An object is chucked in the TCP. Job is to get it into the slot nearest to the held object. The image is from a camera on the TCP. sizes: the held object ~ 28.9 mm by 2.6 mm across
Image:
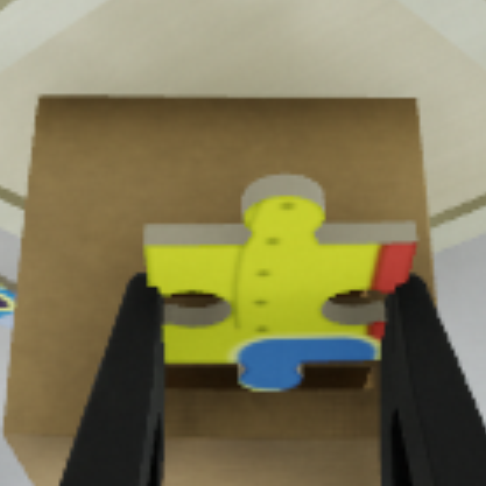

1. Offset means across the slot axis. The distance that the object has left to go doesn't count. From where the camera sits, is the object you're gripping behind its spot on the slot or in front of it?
In front

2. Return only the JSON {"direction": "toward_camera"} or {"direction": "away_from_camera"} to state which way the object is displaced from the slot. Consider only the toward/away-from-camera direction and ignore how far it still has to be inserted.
{"direction": "toward_camera"}

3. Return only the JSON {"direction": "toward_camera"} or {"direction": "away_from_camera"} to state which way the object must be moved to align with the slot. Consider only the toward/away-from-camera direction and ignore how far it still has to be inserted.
{"direction": "away_from_camera"}

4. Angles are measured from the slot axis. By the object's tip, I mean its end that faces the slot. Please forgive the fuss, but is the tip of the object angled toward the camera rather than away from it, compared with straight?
Yes
